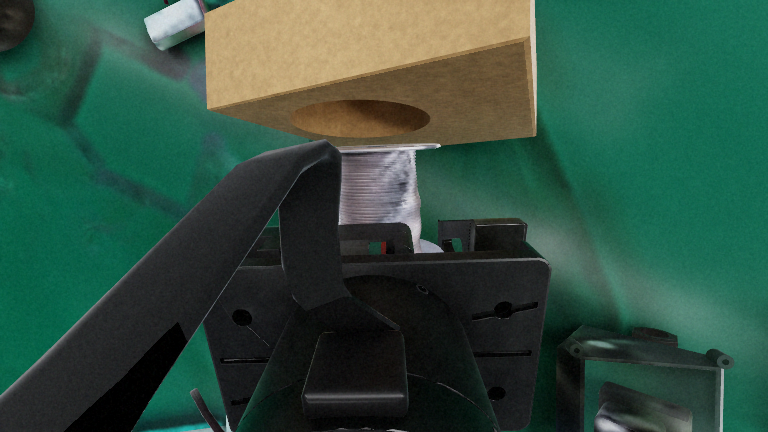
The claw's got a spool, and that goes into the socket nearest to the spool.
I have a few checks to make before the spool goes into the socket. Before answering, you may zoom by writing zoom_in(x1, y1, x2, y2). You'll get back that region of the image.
zoom_in(270, 0, 600, 330)
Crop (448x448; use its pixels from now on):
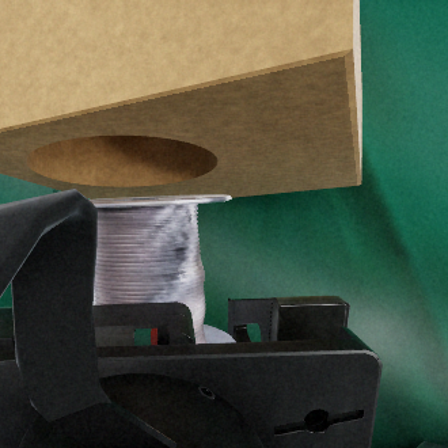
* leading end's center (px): [138, 198]
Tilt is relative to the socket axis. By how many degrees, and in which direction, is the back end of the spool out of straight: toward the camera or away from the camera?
12°, away from the camera
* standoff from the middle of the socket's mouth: 11.1 mm
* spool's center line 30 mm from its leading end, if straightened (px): [139, 280]
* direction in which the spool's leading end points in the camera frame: [-0.03, -0.97, -0.24]
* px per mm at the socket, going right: 2.8
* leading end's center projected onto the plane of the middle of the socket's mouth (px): [137, 167]
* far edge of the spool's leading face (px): [136, 196]
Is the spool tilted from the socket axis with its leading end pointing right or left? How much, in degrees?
left, 2 degrees
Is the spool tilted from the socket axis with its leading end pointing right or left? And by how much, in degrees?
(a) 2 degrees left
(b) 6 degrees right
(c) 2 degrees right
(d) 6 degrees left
a
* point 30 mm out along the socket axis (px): [123, 250]
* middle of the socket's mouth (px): [122, 166]
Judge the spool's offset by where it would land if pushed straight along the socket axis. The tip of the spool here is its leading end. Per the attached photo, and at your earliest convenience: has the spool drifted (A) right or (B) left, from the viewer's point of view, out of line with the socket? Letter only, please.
A
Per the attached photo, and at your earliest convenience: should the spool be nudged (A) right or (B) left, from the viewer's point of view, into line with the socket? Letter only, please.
B
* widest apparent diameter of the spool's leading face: 188 px
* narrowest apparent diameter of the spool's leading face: 5 px
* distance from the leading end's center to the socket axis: 5.5 mm
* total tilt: 12 degrees
